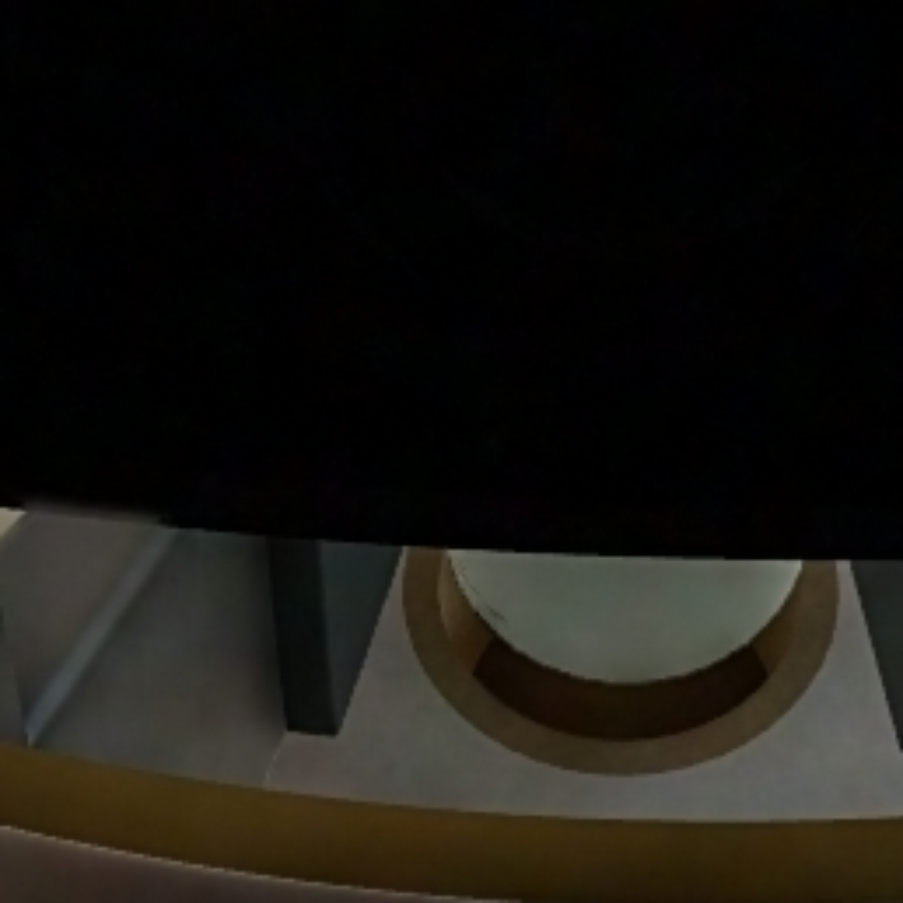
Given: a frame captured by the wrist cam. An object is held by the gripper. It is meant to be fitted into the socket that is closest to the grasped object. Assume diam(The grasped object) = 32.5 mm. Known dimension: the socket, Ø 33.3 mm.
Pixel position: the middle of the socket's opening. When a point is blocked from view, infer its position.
(620, 579)
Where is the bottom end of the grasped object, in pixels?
(626, 518)
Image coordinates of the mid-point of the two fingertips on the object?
(630, 341)
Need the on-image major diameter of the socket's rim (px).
364 px
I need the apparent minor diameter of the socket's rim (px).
301 px
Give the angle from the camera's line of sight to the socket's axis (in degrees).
30.6°
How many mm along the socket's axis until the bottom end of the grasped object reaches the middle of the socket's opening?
5.8 mm
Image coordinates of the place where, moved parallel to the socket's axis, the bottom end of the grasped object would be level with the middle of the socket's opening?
(625, 551)
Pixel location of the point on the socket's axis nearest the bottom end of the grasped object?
(620, 547)
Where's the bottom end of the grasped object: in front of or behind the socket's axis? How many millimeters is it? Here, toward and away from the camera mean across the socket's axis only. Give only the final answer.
behind, 3.2 mm
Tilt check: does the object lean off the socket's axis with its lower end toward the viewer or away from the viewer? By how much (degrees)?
away, 10.8°
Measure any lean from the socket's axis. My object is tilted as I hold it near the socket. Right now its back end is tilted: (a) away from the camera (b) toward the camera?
b
